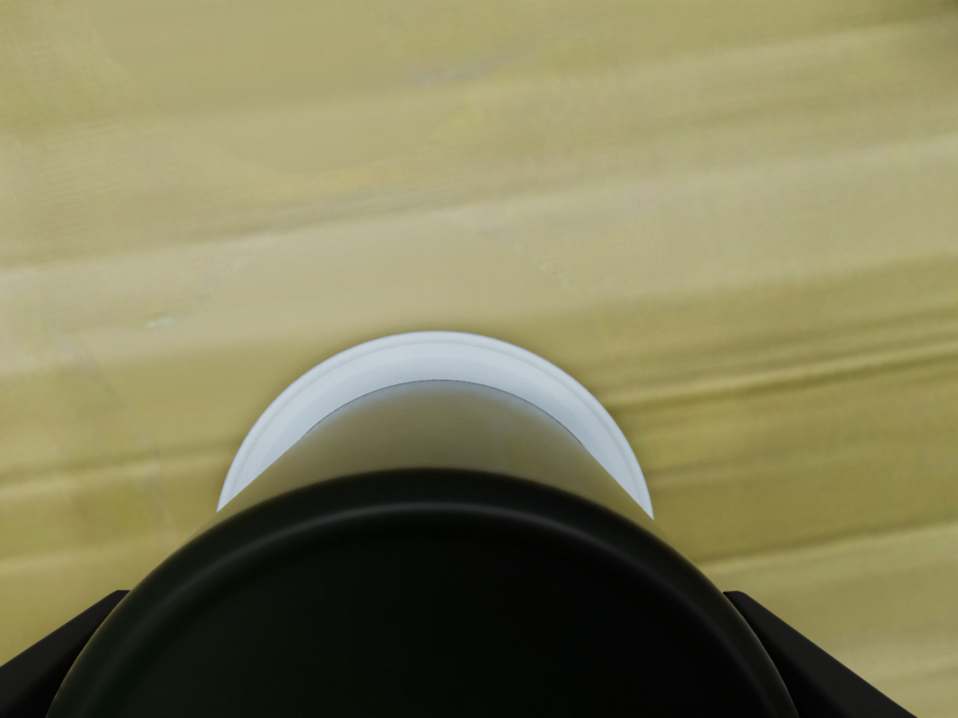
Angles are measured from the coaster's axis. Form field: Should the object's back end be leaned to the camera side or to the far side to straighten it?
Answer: The back end should be leaned 3° to the camera side.
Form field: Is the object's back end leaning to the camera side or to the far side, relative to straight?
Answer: The back end leans 3° to the far side.
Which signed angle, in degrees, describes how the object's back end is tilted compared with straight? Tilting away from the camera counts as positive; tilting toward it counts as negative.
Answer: +3°
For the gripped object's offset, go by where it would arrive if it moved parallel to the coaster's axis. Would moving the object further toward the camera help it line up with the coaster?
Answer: Yes
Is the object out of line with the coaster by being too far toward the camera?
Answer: No
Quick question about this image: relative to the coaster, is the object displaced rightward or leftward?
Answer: It's displaced rightward.
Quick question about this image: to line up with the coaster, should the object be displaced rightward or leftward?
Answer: It should be displaced leftward.
